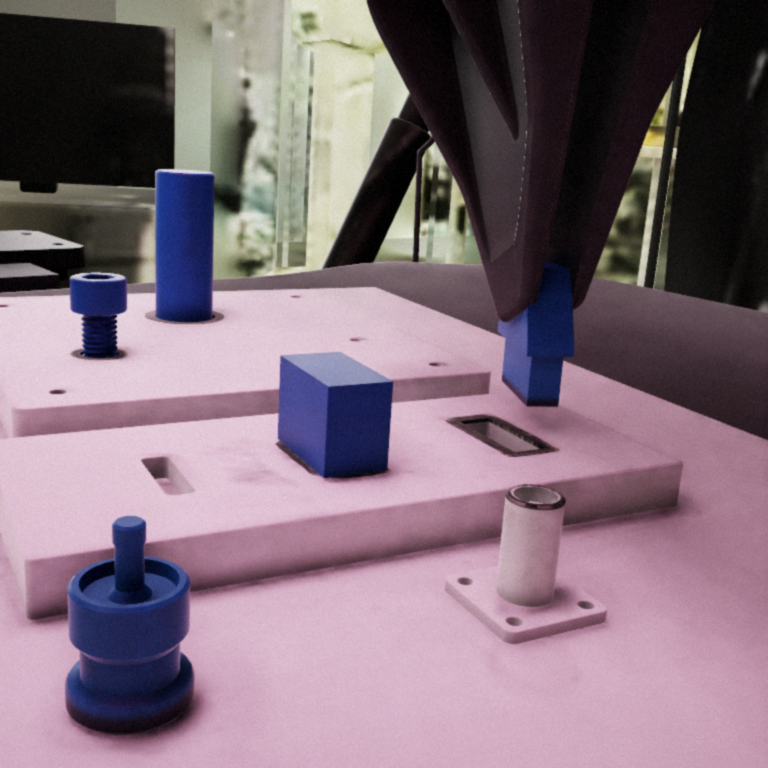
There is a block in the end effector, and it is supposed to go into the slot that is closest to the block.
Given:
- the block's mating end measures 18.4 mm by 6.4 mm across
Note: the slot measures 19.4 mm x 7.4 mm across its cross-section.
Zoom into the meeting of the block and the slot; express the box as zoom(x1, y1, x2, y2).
zoom(360, 220, 640, 500)
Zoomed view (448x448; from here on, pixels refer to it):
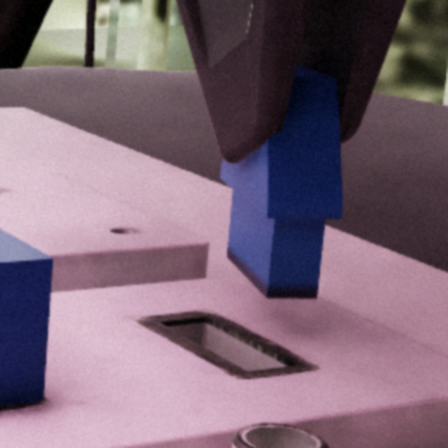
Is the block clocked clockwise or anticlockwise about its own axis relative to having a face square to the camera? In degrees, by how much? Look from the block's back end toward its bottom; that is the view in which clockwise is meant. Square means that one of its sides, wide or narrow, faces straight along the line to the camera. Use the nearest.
19° anticlockwise
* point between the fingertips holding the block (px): (293, 149)
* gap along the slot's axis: 5.6 mm
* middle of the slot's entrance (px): (225, 342)
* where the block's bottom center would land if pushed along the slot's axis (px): (265, 318)
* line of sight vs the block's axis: 74°
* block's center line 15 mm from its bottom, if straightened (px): (282, 162)
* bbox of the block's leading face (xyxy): [226, 256, 317, 298]
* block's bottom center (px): (269, 276)
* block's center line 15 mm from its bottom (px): (281, 162)
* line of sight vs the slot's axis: 72°
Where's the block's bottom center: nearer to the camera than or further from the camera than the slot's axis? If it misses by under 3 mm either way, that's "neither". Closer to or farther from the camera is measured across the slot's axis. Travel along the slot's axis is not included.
further
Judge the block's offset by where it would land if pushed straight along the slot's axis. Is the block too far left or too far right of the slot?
right
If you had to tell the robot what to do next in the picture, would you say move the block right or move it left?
I'd say move it left.
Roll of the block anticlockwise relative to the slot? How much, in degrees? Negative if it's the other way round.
-19
